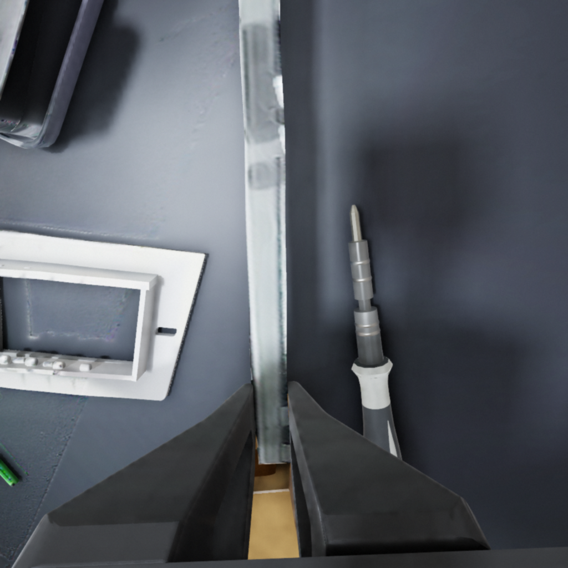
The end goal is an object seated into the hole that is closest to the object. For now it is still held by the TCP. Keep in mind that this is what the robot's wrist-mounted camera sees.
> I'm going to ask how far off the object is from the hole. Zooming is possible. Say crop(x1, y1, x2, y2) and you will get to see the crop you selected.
crop(150, 310, 350, 510)
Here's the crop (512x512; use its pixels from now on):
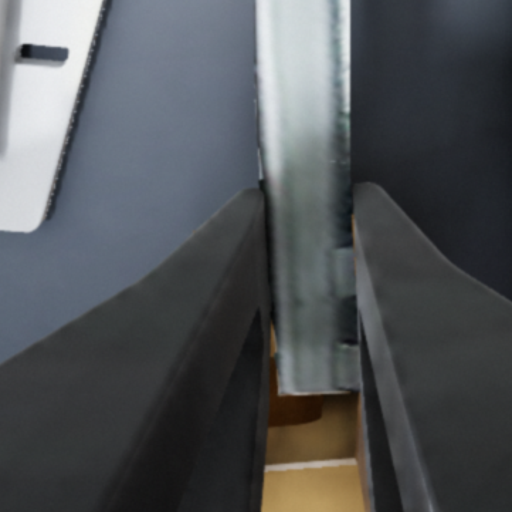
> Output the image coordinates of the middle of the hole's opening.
(275, 389)
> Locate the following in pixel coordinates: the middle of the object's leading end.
(318, 370)
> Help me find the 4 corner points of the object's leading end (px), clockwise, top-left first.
(278, 346), (357, 342), (362, 396), (276, 401)
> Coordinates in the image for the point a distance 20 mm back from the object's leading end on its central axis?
(312, 220)
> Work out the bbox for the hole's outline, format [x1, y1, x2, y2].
[217, 351, 328, 432]
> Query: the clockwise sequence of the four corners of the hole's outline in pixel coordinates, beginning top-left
(236, 359), (328, 351), (320, 423), (217, 432)
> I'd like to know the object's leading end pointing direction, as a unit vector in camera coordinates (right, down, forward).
[0.03, 0.99, 0.15]
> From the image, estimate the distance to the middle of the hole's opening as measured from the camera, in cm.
14.3 cm
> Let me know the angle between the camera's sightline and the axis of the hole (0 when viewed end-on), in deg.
55
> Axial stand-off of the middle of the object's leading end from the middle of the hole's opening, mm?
2 mm
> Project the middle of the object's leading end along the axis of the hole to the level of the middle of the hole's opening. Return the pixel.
(320, 383)
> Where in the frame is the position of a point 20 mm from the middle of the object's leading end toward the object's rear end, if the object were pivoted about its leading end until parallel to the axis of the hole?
(294, 226)
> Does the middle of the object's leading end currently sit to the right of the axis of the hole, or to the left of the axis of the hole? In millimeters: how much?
6 mm right
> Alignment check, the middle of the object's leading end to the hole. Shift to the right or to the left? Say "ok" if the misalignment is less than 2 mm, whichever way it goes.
Left
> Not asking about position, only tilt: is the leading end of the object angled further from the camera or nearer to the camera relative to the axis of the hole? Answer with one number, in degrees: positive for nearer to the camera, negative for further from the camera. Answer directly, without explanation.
3
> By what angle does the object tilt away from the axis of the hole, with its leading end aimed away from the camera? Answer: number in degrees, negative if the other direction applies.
-3
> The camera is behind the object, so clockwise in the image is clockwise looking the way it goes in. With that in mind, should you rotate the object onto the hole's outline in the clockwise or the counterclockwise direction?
Rotate it in the clockwise direction.
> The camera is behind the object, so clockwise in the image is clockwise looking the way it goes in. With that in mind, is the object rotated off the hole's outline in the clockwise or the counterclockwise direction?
It's rotated off in the counterclockwise direction.
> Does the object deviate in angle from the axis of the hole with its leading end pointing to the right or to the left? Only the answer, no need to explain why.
Left
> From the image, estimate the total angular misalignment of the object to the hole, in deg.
7
